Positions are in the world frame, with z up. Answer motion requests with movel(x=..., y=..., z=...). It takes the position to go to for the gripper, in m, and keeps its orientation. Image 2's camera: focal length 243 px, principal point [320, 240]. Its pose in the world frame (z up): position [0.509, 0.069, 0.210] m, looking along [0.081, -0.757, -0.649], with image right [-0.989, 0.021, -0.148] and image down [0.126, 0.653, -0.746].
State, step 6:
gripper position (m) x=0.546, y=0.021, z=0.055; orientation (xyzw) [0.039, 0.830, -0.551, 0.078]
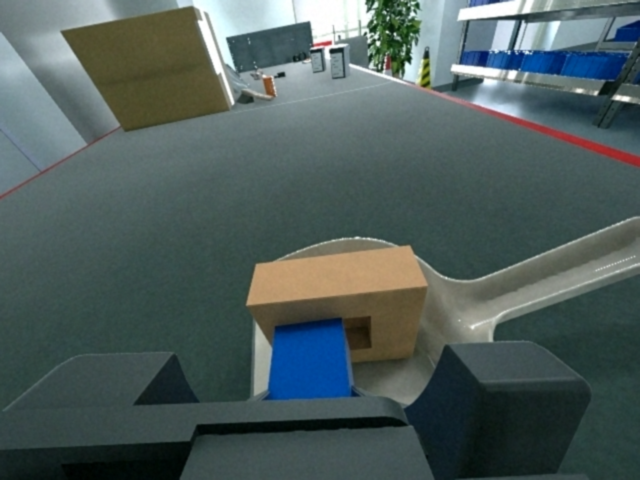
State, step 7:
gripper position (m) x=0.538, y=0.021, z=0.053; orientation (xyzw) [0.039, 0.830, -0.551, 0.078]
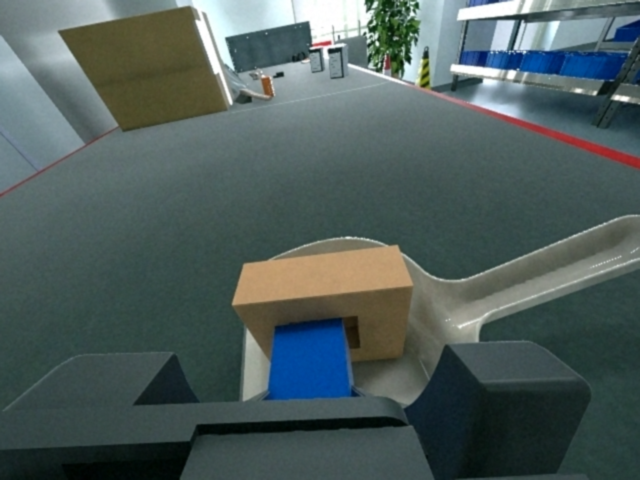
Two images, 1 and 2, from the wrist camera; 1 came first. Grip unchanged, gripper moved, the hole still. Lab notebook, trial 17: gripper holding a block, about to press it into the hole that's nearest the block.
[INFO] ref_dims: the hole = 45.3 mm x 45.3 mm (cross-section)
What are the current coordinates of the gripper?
x=0.538, y=0.021, z=0.053
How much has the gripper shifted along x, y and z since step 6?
x=-0.008, y=0.000, z=-0.002
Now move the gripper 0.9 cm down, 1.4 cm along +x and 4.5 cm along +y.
movel(x=0.552, y=0.066, z=0.044)
